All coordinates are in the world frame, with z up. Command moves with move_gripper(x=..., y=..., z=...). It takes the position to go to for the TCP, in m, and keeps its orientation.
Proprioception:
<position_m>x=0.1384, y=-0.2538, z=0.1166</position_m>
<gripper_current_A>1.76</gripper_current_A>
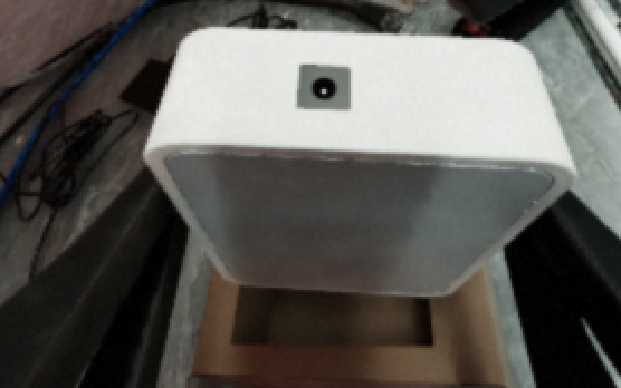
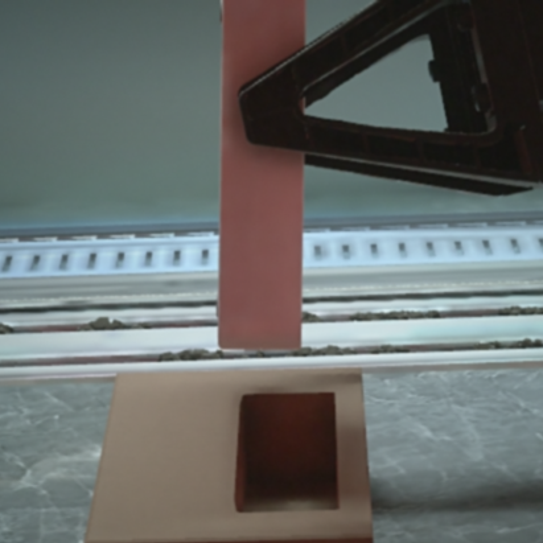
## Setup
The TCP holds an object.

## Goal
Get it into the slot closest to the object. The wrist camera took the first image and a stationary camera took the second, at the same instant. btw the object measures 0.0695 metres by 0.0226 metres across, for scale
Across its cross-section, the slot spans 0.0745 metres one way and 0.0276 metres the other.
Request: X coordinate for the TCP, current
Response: 0.1384 m
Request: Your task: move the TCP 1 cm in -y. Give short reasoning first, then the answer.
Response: Now at x=0.1384, y=-0.2538, z=0.1166
Move by x=0.0000, y=-0.0100, z=0.0000
x: 0.1384 + 0.0000 = 0.1384
y: -0.2538 - 0.0100 = -0.2638
z: 0.1166 + 0.0000 = 0.1166
Final answer: move_gripper(x=0.1384, y=-0.2638, z=0.1166)
